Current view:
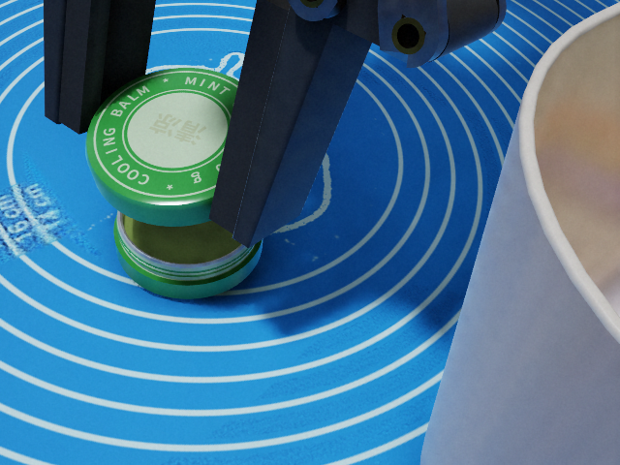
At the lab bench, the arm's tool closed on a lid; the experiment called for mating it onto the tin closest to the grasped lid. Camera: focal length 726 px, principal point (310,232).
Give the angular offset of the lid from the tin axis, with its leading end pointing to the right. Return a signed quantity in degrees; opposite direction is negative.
7
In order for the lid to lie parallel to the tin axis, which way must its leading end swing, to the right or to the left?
left
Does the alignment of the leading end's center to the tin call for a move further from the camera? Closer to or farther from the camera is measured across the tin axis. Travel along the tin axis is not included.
yes
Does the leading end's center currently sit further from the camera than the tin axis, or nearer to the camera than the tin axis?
nearer
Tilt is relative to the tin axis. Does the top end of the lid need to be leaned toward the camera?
No
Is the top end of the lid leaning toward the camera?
Yes
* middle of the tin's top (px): (189,211)
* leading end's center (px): (182,152)
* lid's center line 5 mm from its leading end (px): (180,139)
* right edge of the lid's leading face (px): (272,144)
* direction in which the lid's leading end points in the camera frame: [0.00, 0.55, 0.83]
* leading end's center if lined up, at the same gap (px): (186,139)
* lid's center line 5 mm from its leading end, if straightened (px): (182,137)
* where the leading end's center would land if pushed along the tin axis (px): (185,225)
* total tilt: 10°
